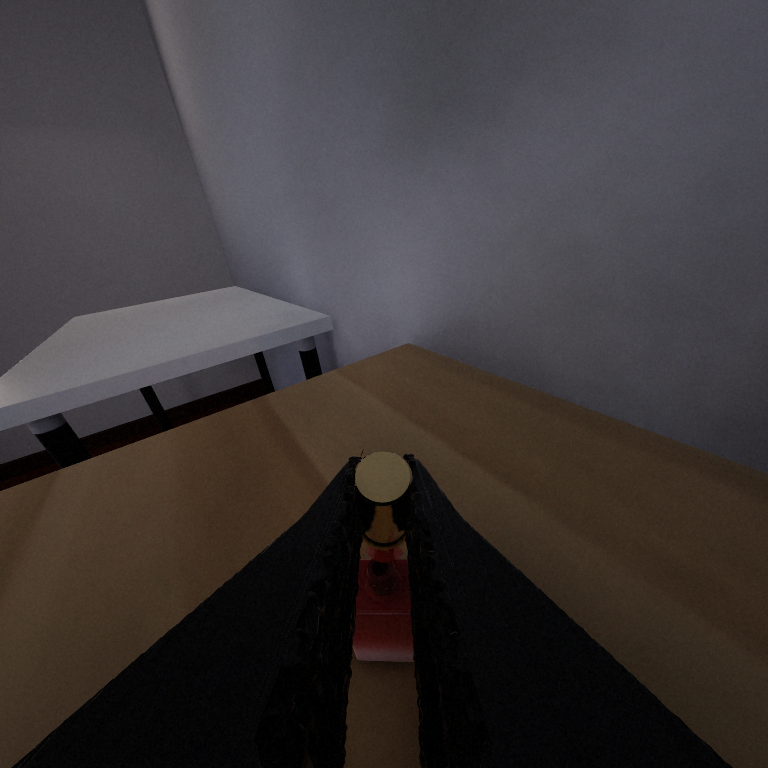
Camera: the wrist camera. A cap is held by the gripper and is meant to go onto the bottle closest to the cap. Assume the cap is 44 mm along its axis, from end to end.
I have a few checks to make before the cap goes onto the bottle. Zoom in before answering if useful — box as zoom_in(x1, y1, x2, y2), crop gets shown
zoom_in(290, 440, 470, 620)
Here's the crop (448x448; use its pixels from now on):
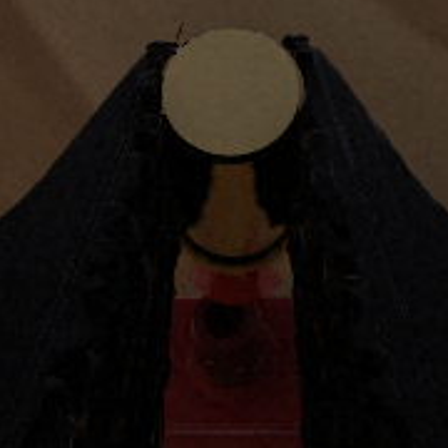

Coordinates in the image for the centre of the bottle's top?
[224, 317]

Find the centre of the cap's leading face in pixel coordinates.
[236, 237]

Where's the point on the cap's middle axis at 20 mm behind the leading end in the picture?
[234, 181]

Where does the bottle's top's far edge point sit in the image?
[219, 285]

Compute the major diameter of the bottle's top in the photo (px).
69

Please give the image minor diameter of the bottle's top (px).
62

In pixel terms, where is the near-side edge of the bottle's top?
[230, 350]

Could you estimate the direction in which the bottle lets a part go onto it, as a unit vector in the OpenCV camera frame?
[0.12, 0.88, 0.46]

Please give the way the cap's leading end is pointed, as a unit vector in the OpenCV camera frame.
[0.02, 0.70, 0.71]

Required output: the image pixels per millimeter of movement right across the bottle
6.5

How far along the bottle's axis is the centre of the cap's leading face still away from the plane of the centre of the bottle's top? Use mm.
18.7 mm

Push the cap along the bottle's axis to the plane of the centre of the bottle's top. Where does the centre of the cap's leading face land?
[250, 316]

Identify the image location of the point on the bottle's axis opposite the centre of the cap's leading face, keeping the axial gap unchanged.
[208, 238]

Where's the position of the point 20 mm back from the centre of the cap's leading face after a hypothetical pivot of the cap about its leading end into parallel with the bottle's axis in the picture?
[219, 137]

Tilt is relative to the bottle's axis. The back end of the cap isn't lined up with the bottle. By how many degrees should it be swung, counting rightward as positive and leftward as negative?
-2.1°

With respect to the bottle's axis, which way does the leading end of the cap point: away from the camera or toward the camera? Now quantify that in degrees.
18.5° away

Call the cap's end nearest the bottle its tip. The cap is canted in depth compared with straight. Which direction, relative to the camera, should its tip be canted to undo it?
Toward the camera

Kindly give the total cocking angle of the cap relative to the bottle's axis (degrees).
18.6
